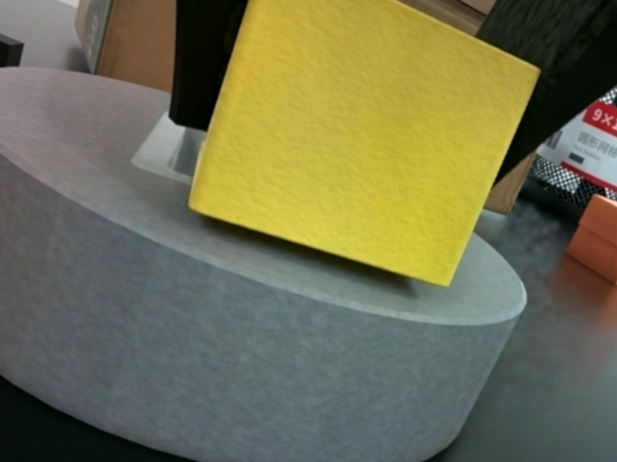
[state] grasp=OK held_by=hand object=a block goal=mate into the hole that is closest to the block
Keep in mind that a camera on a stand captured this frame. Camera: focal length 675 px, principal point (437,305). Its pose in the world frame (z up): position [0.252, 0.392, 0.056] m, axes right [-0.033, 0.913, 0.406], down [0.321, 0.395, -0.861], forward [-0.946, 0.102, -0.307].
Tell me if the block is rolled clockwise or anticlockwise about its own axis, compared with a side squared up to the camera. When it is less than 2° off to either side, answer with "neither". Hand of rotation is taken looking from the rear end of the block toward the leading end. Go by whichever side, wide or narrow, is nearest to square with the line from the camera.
Anticlockwise
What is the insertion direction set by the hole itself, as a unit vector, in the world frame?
[0.00, 0.00, -1.00]
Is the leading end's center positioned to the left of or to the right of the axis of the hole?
Right
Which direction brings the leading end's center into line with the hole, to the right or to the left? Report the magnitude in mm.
Left, 6.6 mm
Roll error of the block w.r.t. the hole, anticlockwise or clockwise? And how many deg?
Anticlockwise, 1°
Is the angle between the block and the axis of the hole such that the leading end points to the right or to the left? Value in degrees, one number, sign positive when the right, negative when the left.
1
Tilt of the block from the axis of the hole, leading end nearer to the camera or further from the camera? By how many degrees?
Nearer, 2°
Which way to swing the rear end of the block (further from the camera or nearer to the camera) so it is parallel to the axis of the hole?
Nearer
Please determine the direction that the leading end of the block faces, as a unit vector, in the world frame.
[0.03, 0.03, -1.00]
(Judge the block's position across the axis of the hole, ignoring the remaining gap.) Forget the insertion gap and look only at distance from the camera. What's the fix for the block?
Move it away from the camera.
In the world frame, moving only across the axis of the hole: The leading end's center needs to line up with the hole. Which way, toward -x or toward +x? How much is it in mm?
-x, 23.1 mm
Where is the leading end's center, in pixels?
(314,216)
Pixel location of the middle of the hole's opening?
(283,180)
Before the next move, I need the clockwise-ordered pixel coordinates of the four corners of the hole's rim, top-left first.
(187,122), (365,189), (394,247), (165,167)
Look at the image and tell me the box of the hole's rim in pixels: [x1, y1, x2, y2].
[165, 122, 394, 247]
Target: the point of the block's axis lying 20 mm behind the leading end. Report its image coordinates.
(360,87)
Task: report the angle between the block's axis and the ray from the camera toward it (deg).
77°
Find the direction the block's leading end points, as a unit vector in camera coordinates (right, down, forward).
[-0.38, 0.88, 0.28]
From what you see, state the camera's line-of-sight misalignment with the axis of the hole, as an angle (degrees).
77°
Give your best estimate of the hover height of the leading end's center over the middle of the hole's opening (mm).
2.4 mm
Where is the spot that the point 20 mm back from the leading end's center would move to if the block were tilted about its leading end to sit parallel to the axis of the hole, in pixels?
(364,88)
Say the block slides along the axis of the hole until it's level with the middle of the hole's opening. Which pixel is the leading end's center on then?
(308,231)
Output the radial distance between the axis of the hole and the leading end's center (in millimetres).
25.3 mm
